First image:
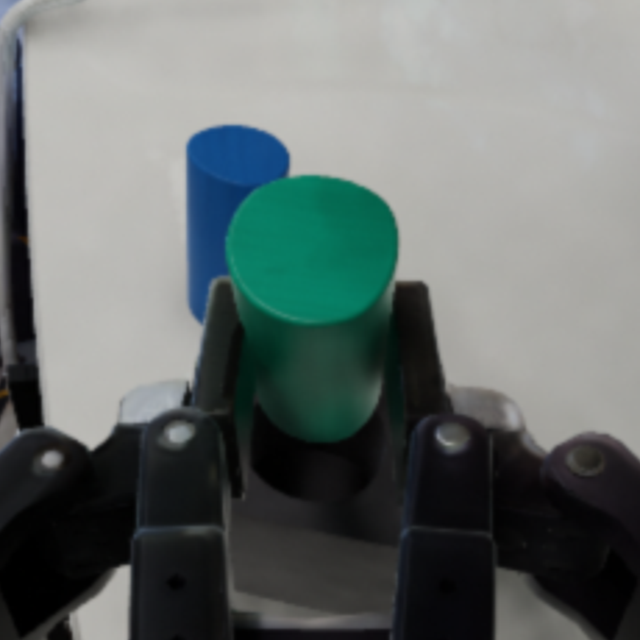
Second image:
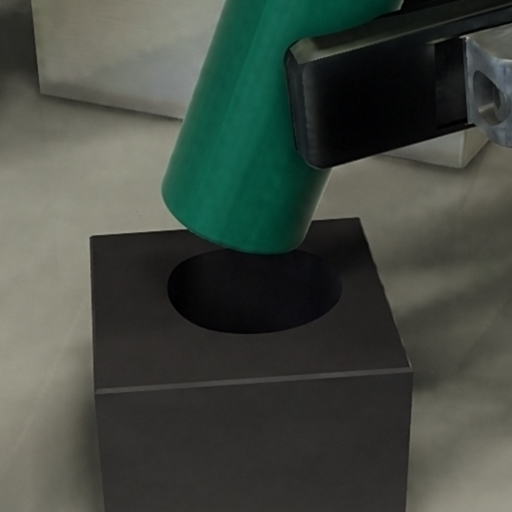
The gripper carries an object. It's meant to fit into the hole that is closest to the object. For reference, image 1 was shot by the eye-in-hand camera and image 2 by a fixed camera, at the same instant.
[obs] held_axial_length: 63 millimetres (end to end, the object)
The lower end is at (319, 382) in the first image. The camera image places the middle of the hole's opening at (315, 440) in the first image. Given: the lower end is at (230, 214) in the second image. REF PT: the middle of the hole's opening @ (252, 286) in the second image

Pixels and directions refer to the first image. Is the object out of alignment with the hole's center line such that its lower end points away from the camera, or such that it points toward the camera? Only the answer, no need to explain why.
away
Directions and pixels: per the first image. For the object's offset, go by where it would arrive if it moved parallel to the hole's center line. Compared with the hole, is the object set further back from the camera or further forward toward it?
Further back
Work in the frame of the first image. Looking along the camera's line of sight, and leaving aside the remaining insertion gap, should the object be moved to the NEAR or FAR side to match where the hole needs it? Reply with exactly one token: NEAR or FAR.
NEAR
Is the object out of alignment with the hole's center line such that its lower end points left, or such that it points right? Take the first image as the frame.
right
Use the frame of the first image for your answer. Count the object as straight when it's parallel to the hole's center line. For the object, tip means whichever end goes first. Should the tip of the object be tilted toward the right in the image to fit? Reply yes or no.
no
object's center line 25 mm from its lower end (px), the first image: (317, 337)
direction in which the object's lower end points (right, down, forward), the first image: [-0.02, 0.58, 0.82]
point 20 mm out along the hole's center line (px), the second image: (251, 188)
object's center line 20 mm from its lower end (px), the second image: (268, 113)
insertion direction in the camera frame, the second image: [0.05, 0.81, 0.58]
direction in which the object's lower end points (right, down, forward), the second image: [-0.30, 0.77, 0.56]
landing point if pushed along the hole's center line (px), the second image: (232, 291)
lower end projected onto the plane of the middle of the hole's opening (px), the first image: (314, 426)
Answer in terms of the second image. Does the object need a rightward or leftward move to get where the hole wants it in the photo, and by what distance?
Rightward, 3.8 mm
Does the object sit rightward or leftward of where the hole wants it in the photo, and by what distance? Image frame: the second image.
Leftward, 3.8 mm
